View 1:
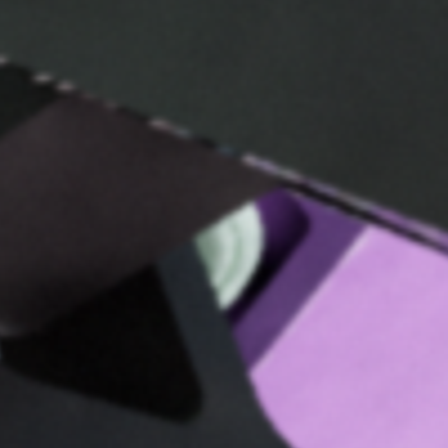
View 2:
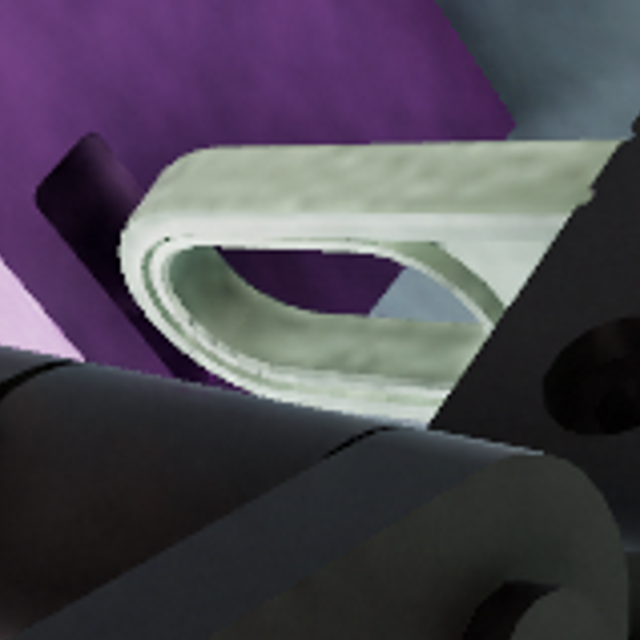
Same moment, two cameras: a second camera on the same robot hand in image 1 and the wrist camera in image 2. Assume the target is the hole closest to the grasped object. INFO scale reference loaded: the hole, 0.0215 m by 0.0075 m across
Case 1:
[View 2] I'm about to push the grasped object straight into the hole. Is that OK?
Not yet. Tilt the grasped object's tail end 12° to the near side, pivoting on its leading end. Then push it straight in.
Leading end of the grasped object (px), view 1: (224, 277)
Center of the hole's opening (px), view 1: (232, 280)
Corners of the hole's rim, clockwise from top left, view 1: (278, 169), (314, 225), (187, 387), (156, 329)
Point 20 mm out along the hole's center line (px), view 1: (64, 253)
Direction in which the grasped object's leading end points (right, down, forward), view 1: [0.74, 0.39, 0.56]
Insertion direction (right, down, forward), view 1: [0.77, 0.19, 0.61]
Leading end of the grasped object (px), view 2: (157, 274)
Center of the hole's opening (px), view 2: (145, 267)
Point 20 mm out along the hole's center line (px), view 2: (320, 279)
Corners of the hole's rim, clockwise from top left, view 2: (92, 125), (253, 332), (195, 403), (28, 196)
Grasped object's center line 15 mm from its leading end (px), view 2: (319, 283)
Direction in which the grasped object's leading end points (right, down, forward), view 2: [-0.71, -0.04, 0.70]
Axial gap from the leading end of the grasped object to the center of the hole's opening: 0.0014 m
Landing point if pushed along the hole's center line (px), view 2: (146, 273)
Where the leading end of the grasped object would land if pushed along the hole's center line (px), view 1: (235, 278)
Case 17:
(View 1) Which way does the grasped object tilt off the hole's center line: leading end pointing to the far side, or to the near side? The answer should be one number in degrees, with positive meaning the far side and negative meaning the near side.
-1
